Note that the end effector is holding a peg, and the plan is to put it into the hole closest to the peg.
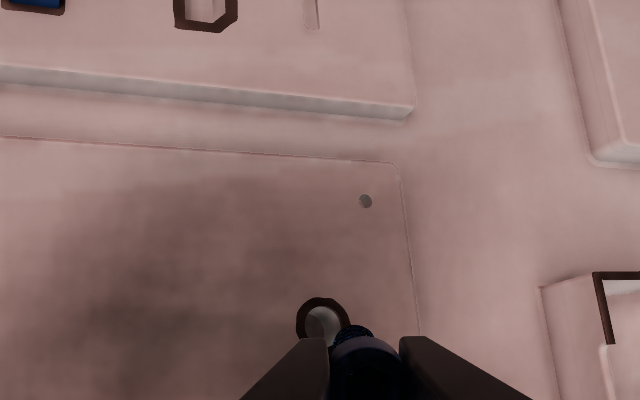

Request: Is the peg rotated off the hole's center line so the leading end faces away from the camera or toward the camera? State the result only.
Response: away
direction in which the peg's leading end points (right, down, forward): [-0.02, -0.02, 1.00]
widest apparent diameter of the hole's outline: 42 px
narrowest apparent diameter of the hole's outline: 37 px
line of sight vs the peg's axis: 14°
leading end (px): (354, 345)
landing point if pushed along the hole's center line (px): (313, 358)
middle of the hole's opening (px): (323, 326)
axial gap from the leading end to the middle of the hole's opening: 20.1 mm
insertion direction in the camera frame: [-0.39, 0.31, 0.87]

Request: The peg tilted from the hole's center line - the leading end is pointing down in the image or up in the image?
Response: up

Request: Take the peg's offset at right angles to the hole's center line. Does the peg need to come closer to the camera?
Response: No.

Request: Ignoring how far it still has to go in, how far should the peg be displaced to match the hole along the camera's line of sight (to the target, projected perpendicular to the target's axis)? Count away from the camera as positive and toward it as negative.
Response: +4.6 mm
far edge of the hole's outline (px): (341, 320)
